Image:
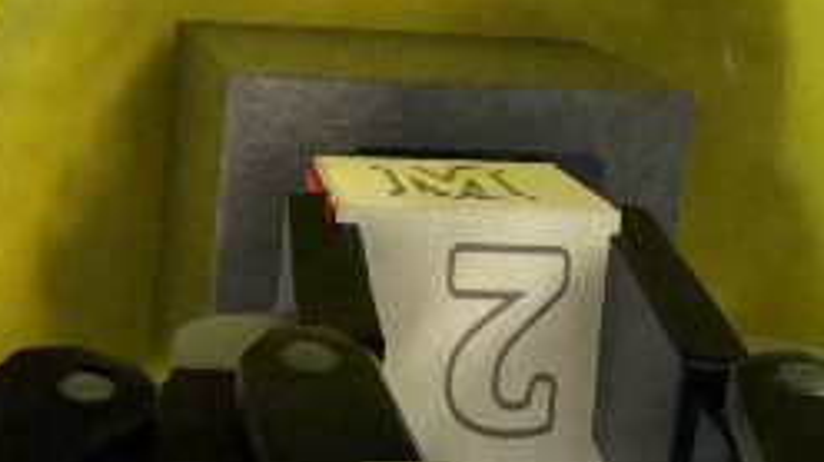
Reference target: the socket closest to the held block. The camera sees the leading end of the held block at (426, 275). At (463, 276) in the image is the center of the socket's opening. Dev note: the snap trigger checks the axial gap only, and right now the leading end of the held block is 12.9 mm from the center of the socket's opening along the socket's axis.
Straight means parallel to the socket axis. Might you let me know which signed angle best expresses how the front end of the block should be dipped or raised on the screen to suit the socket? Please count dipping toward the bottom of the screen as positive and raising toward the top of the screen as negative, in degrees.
-8°

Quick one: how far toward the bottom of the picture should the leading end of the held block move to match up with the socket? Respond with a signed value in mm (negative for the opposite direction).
5.6

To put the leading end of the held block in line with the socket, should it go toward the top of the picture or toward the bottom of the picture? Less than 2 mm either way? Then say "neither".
down

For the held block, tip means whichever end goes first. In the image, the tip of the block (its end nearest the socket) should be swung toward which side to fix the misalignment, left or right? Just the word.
left

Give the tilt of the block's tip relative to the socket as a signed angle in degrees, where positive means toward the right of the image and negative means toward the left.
+11°

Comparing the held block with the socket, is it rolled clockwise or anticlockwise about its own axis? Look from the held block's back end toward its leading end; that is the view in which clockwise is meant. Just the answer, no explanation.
anticlockwise

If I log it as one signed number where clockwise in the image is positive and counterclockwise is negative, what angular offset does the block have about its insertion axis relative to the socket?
-2°

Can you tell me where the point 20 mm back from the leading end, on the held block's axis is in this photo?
(454, 314)

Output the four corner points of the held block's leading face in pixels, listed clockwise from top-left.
(305, 154), (558, 162), (544, 394), (296, 386)

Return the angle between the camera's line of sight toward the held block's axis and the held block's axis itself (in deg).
16

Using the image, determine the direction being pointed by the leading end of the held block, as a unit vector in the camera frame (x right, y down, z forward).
[0.00, -0.10, 0.99]

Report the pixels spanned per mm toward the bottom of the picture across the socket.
6.9

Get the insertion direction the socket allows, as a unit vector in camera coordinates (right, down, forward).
[-0.20, -0.23, 0.95]

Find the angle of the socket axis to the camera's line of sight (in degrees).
30

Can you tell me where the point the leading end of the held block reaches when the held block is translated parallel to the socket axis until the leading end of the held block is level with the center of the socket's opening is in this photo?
(392, 242)

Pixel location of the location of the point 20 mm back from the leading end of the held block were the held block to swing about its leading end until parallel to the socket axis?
(487, 336)
